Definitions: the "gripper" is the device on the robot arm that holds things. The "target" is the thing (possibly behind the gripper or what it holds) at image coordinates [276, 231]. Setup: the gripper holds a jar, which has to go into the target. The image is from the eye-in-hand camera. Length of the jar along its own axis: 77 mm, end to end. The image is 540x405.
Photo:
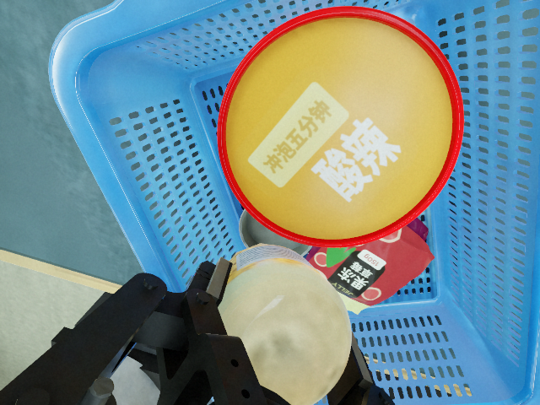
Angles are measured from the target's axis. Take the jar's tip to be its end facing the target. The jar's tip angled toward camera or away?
away
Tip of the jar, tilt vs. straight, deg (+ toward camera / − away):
-25°
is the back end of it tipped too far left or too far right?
right
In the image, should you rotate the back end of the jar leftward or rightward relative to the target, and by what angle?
Leftward, 10°
